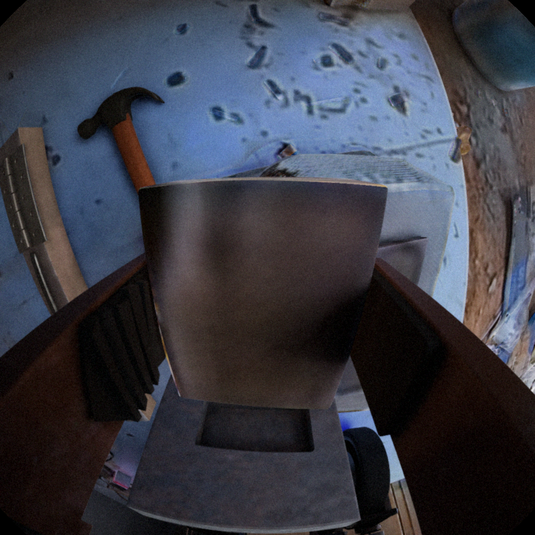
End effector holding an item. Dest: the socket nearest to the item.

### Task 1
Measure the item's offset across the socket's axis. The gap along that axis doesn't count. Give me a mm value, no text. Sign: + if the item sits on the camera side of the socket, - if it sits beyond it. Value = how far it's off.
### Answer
5

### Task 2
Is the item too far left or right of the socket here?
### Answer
right

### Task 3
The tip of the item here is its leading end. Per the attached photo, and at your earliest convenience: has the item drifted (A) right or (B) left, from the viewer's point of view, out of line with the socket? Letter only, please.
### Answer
A

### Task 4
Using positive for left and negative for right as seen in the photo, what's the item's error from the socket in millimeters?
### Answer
-1 mm
